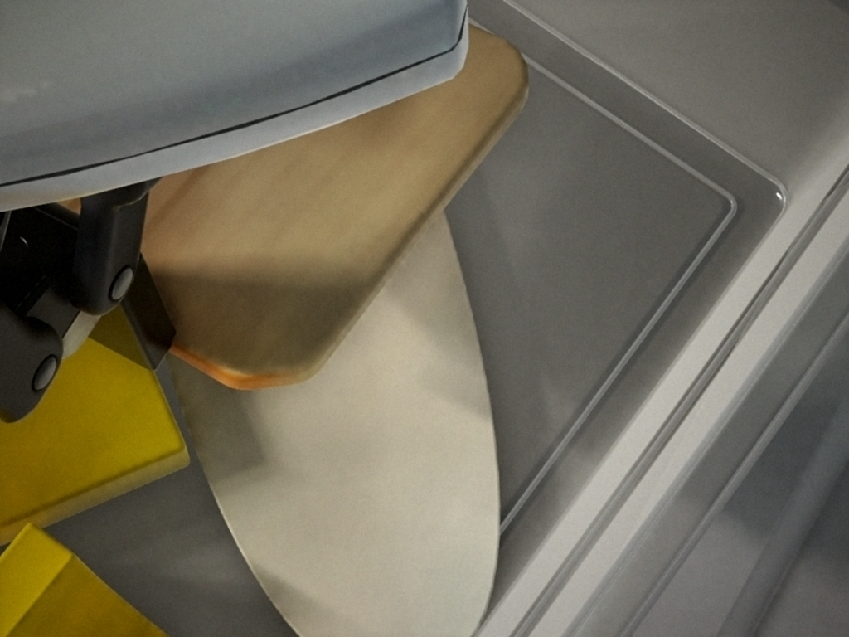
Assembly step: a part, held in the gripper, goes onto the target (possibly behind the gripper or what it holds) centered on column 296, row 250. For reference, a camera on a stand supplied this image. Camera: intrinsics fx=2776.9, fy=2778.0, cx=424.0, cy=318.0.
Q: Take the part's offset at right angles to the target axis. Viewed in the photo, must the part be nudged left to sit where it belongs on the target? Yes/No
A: No
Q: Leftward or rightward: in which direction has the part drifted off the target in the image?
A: Leftward
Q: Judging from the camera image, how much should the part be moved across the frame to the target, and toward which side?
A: 3.4 mm toward the right
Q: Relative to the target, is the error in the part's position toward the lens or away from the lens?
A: Away from the lens
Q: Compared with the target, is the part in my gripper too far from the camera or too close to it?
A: It's too far from the camera.
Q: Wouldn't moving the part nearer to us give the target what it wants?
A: Yes
